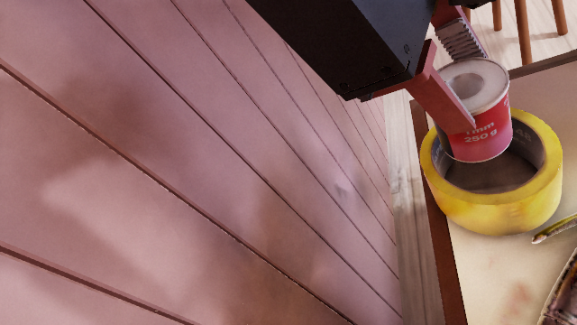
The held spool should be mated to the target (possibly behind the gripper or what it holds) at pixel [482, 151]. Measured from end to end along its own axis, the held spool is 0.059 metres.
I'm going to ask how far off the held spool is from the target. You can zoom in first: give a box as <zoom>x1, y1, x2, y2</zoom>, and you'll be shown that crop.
<zoom>367, 50, 577, 260</zoom>
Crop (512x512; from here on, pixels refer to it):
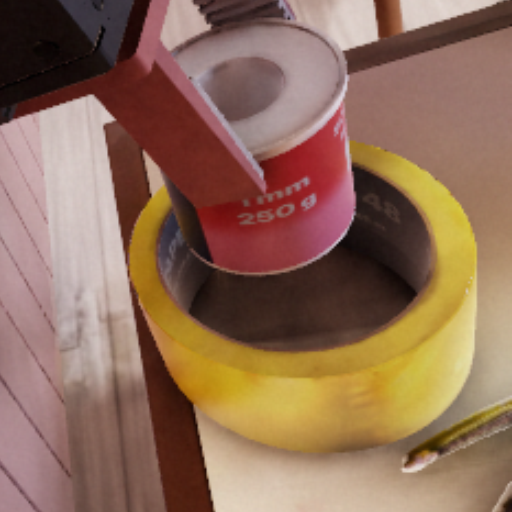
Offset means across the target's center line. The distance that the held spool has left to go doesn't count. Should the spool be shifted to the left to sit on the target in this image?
No
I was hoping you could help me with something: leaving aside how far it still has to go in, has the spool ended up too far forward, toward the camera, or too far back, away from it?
back
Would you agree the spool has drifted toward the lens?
No
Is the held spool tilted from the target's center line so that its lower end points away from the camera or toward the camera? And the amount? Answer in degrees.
away, 1°
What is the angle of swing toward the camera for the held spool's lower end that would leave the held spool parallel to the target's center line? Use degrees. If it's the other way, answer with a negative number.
1
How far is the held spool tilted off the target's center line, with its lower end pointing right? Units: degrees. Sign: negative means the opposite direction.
0
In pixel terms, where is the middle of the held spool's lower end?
[263, 211]
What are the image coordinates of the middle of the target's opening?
[282, 246]
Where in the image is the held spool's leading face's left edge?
[181, 228]
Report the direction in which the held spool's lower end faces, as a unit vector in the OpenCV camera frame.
[0.50, 0.56, 0.66]
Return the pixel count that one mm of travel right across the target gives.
3.5
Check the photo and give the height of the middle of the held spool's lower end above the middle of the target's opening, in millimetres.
7.4 mm
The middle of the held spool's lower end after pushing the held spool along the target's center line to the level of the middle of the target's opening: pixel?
[266, 225]
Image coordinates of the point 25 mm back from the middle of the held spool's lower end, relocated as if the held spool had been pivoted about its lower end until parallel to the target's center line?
[252, 161]
